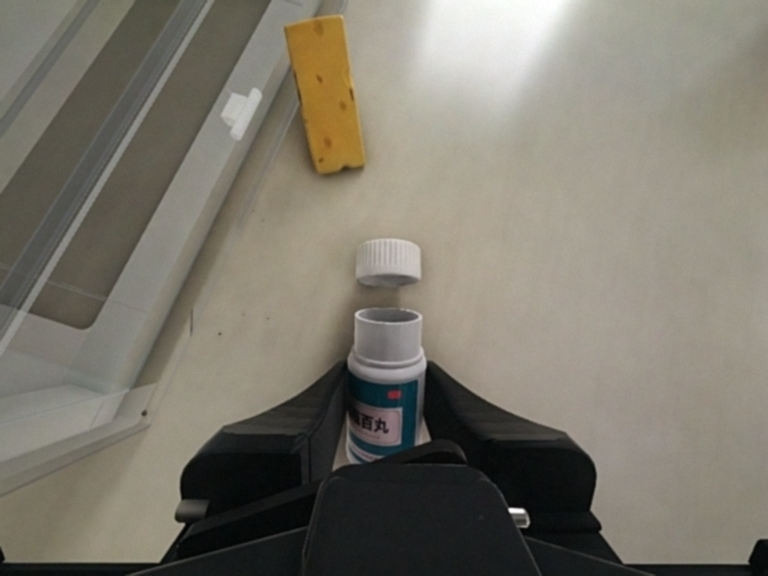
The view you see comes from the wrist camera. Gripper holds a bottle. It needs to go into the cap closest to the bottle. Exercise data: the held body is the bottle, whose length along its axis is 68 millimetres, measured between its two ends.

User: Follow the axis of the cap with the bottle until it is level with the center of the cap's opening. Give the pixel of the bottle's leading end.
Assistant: [389, 273]
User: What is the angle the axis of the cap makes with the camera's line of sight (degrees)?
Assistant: 78
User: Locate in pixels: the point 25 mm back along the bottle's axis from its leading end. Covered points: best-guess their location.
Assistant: [386, 366]
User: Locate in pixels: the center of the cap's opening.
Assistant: [388, 280]
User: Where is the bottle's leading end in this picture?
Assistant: [388, 314]
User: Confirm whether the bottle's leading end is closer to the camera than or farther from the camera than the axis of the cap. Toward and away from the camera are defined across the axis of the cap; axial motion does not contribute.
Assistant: Closer
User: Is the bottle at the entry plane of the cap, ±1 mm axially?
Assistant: No
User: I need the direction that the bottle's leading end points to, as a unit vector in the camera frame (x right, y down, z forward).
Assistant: [0.03, -0.99, -0.12]
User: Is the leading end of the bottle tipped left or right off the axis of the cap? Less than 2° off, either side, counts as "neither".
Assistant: neither
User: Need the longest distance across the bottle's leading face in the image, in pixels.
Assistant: 67
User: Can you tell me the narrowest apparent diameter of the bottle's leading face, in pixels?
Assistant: 16
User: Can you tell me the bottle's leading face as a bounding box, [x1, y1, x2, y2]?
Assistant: [355, 307, 422, 323]
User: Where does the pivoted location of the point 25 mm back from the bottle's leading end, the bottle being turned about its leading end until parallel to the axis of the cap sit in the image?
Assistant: [387, 371]
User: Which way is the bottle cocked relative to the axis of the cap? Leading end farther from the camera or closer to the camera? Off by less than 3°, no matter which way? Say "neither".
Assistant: Closer
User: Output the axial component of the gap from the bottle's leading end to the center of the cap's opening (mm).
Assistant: 20
